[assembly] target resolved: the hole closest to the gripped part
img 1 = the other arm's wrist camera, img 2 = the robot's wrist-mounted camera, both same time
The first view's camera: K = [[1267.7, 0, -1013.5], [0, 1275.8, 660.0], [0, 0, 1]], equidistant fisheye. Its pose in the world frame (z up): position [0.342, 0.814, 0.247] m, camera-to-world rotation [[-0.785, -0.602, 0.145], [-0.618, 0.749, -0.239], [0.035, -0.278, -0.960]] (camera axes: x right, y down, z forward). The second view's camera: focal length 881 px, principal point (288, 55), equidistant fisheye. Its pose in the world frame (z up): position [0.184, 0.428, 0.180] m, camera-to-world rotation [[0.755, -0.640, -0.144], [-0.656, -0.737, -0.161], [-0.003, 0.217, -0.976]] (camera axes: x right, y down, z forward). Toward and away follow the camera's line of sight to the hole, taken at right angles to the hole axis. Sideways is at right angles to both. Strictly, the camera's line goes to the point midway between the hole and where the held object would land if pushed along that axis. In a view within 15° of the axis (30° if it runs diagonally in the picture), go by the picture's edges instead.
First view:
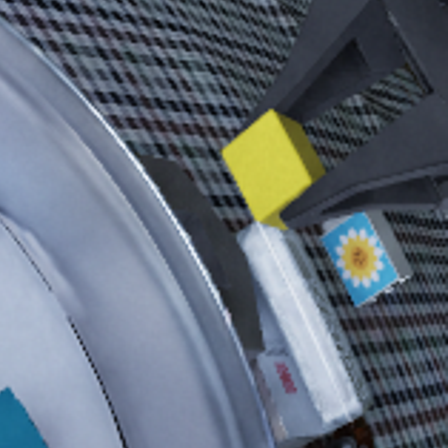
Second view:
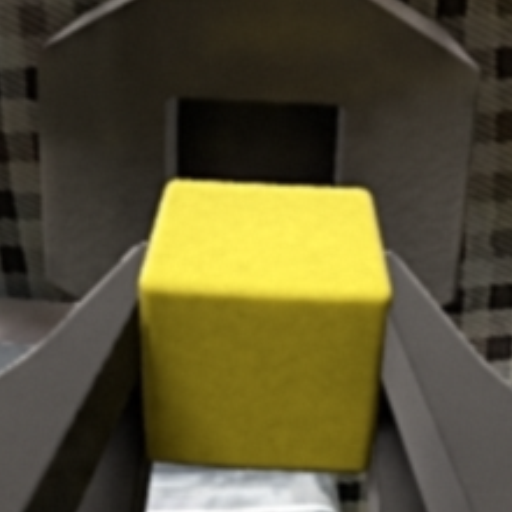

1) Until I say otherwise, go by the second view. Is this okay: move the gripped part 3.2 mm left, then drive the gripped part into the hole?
No. Tilt the gripped part's rear end 4° closer to the camera, pivoting on its leading end. Then make that move, and push it straight in.

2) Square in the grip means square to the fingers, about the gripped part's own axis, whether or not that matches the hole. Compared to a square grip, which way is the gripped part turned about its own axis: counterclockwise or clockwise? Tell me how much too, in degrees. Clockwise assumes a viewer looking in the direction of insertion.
clockwise, 1°
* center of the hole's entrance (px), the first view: (195, 248)
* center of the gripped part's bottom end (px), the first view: (252, 192)
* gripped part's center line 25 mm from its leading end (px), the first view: (301, 153)
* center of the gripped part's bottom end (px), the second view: (265, 270)
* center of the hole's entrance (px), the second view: (252, 184)
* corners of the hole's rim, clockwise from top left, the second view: (165, 96), (346, 104), (334, 266), (165, 258)
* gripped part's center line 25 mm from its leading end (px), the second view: (259, 378)
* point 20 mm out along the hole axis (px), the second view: (247, 231)
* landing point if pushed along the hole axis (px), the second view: (270, 186)
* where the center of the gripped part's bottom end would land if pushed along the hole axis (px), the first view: (192, 240)
